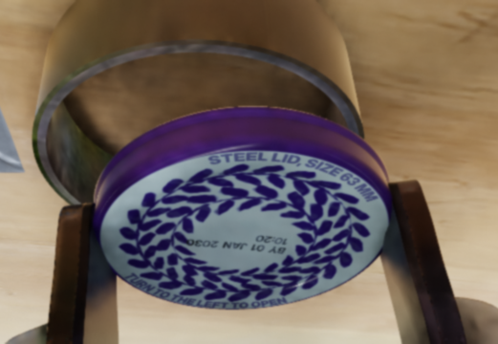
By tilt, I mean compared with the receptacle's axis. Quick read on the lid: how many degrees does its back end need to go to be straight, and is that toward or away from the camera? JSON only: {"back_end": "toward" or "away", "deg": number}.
{"back_end": "away", "deg": 4}
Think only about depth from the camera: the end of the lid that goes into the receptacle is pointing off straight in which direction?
Away from the camera
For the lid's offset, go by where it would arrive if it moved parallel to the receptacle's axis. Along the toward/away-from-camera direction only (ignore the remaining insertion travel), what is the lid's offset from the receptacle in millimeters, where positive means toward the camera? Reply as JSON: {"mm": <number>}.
{"mm": 5.6}
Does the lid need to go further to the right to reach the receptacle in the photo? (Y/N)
N
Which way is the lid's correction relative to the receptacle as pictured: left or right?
Left
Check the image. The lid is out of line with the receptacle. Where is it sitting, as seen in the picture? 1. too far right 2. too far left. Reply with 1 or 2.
1
